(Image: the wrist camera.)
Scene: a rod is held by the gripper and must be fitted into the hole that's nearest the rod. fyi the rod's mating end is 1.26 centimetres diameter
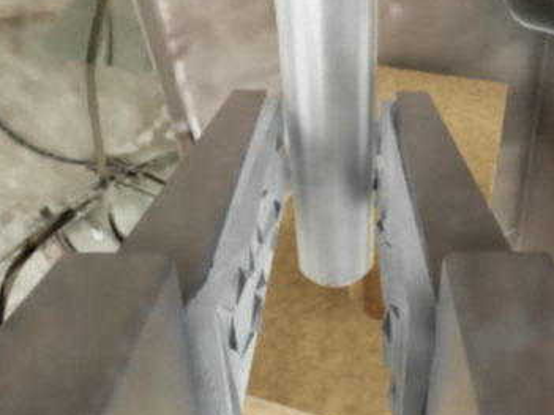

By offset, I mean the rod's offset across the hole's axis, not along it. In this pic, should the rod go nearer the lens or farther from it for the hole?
Farther

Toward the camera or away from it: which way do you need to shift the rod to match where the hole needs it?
Away

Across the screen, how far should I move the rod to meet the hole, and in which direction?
9.1 mm to the right

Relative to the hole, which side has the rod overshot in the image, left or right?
Left

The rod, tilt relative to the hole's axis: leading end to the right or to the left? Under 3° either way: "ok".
ok

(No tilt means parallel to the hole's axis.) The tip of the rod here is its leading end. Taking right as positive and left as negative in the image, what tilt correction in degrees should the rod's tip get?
-2°

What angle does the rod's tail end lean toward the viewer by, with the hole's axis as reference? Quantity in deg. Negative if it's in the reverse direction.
-13

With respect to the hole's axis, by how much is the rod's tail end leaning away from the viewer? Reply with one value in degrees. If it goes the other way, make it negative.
13

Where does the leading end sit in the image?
[336, 270]

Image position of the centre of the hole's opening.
[392, 285]

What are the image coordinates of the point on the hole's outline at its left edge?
[347, 284]

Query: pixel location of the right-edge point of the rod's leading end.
[373, 270]

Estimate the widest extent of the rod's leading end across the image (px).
73 px

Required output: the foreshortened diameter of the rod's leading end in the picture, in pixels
41 px

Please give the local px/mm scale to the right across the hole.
5.9

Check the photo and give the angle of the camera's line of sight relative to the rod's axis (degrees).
57°

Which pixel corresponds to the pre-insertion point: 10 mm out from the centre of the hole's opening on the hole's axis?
[395, 242]

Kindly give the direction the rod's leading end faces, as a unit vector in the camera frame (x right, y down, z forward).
[0.01, 0.95, 0.32]

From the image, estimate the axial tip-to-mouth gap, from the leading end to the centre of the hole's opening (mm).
9.1 mm

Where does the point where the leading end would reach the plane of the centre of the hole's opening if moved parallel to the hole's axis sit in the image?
[337, 310]
